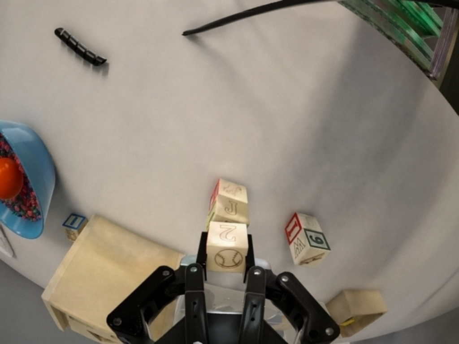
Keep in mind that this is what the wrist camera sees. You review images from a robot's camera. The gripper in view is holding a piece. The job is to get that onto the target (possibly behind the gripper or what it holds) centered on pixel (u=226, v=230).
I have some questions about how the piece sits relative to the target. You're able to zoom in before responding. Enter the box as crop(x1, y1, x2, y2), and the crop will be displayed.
crop(180, 200, 280, 300)
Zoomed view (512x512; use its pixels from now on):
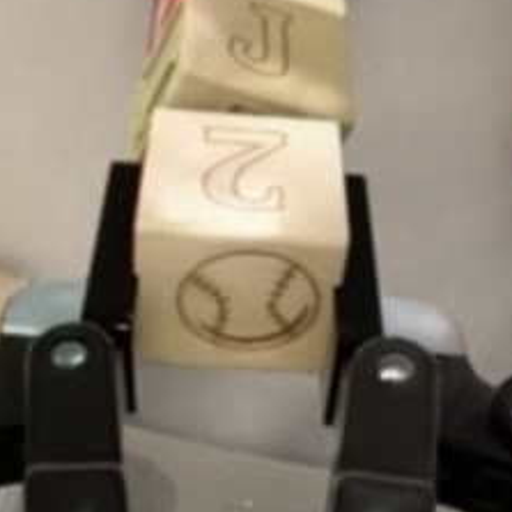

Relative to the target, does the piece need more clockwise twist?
Yes.

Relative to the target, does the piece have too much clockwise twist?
No.

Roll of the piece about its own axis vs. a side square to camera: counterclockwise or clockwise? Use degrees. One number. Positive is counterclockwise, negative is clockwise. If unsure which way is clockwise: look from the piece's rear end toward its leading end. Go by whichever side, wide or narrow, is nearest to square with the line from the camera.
-2.7

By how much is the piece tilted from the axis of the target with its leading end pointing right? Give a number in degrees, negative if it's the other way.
+0.7

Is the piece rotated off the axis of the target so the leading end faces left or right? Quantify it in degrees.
0.7° right

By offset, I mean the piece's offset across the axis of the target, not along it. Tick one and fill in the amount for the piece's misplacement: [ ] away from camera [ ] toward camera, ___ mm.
Away from camera, 2.2 mm

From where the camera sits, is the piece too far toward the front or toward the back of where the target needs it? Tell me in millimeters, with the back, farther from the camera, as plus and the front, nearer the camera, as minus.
+2.2 mm

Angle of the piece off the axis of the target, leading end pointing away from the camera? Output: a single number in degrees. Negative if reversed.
+6.2

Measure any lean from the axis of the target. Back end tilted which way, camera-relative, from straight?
Toward the camera.
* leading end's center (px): (239, 182)
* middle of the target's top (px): (237, 157)
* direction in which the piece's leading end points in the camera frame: [0.01, -0.37, 0.93]
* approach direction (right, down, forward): [0.00, -0.47, 0.88]
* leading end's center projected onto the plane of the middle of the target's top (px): (239, 166)
